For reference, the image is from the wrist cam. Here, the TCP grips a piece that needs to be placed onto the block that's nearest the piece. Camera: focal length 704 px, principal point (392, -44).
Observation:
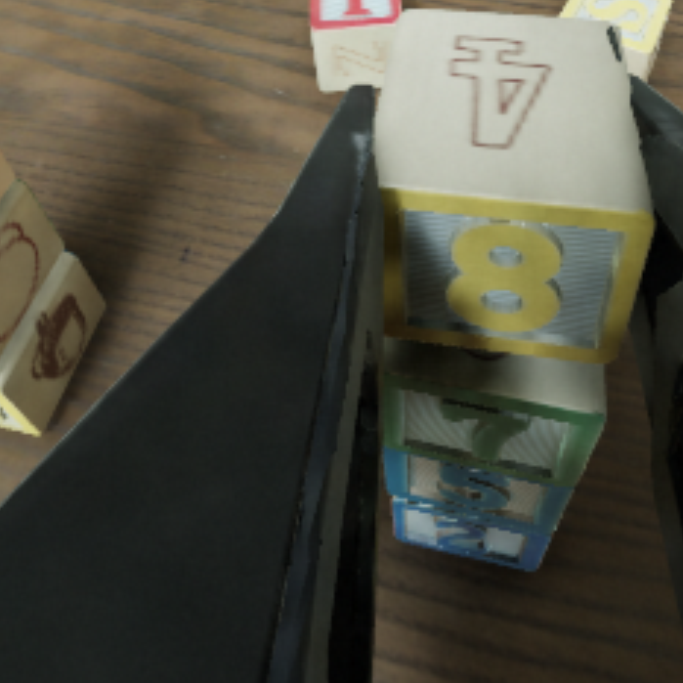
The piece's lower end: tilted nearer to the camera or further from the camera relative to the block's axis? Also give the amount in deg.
Nearer, 5 degrees
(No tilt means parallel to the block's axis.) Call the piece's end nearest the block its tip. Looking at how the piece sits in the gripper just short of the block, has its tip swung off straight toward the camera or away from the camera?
Its tip has swung 5° toward the camera.
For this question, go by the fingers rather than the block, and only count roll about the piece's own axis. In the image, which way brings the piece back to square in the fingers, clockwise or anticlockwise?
anticlockwise
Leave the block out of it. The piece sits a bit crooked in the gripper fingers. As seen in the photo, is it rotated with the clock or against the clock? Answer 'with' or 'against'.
with
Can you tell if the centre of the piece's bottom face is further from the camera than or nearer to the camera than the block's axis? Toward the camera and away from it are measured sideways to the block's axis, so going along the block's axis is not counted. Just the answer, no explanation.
Further
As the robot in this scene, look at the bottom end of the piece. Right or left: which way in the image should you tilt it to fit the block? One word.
left
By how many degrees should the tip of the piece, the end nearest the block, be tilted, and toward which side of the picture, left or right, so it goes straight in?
2° to the left
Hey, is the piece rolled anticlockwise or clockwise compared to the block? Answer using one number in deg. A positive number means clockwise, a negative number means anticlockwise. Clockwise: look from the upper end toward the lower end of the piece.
-3
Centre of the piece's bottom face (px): (494, 244)
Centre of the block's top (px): (496, 276)
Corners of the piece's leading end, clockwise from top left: (404, 152), (593, 169), (614, 368), (374, 337)
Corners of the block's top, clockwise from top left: (413, 169), (598, 198), (605, 418), (373, 371)
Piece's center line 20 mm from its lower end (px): (501, 149)
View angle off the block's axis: 27 degrees
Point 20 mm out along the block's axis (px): (506, 198)
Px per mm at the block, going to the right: 7.2
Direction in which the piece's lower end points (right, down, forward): [0.04, 0.83, 0.56]
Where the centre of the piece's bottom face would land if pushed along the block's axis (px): (492, 260)
